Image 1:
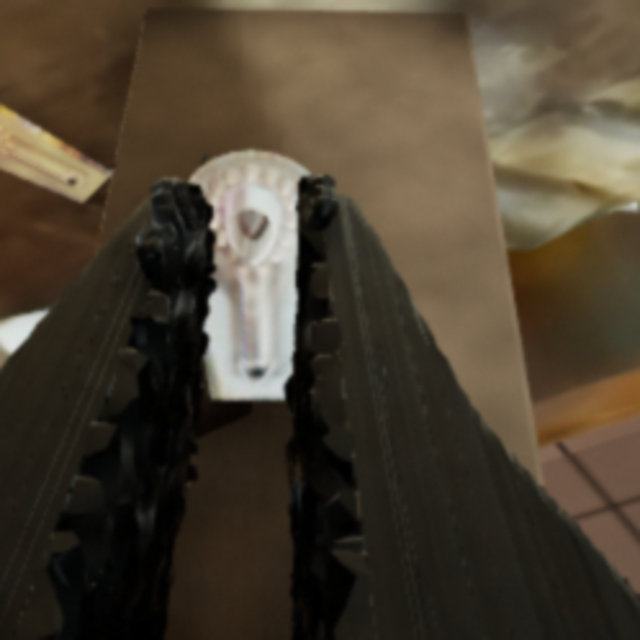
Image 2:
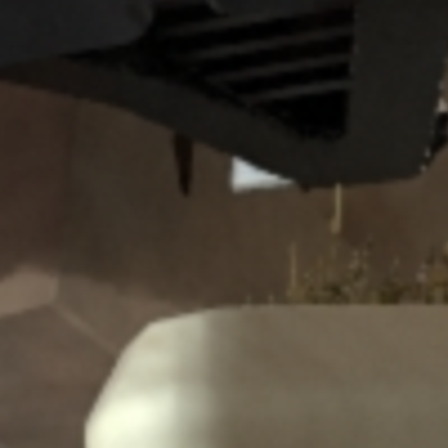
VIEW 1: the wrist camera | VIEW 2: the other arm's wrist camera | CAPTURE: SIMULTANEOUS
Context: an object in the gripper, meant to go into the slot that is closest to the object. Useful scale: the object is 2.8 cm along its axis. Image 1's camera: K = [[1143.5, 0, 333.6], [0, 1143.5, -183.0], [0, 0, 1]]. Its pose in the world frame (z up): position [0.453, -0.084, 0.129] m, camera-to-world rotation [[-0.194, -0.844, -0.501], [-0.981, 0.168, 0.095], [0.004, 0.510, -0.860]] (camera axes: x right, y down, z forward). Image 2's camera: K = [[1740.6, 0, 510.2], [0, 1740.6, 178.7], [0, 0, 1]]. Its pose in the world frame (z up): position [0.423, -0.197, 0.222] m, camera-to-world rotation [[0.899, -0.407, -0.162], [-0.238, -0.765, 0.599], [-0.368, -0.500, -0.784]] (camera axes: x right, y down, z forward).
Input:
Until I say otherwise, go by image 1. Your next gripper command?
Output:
Swing the object's rear end 6° to the near side, pivoting on its leading end. Move the object 7.5 mm left and 5.1 mm to the far side. Then guide it straight in.
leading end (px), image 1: [257, 396]
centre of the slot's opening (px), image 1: [178, 418]
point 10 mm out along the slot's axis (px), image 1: [173, 355]
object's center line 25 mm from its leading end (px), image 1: [252, 184]
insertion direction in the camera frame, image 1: [-0.02, 0.86, 0.51]
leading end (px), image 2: [234, 160]
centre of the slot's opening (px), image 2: [182, 143]
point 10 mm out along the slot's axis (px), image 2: [250, 125]
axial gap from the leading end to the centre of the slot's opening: 10.3 mm
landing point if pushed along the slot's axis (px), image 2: [161, 180]
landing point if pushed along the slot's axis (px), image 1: [258, 460]
